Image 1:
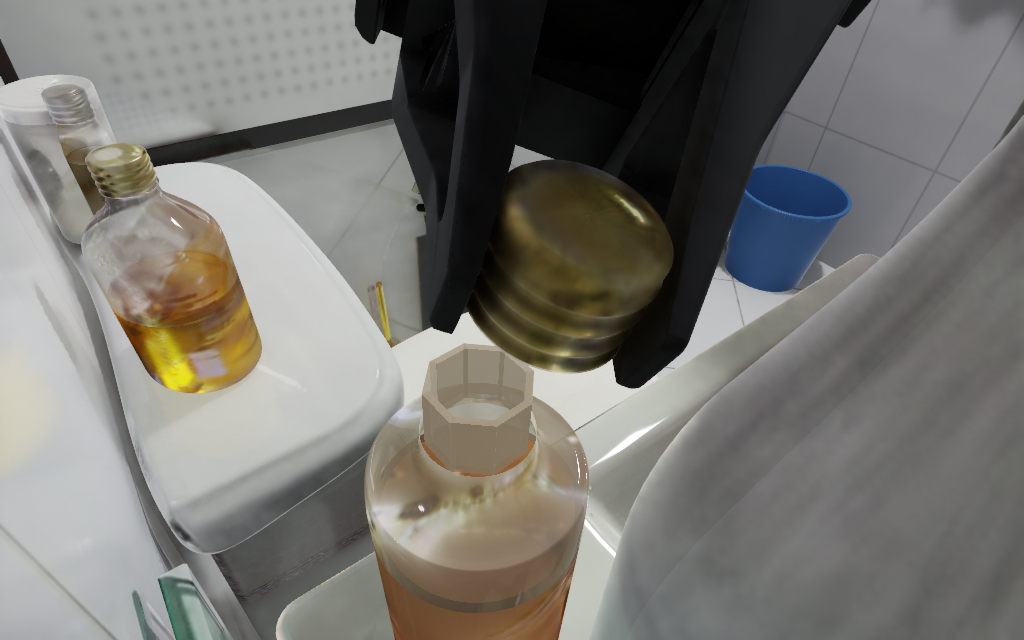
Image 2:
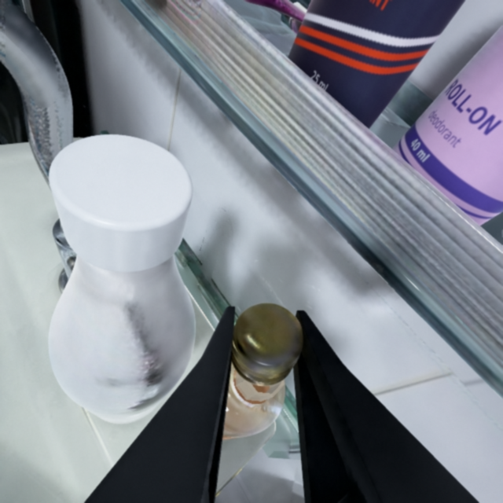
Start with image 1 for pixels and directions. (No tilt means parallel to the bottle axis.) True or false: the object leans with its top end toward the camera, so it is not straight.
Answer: True
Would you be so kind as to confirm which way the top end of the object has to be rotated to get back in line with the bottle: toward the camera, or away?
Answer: Away
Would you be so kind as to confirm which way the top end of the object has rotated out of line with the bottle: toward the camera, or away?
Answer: Toward
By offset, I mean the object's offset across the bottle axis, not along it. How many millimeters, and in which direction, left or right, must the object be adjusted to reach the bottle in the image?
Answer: 10.0 mm, left
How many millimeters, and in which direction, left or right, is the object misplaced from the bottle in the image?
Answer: 10.0 mm, right
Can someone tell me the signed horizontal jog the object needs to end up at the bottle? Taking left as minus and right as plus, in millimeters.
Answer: -10.0 mm
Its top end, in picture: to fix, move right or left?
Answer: left
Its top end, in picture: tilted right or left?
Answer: right
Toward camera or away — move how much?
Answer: 2.8 mm away from the camera.
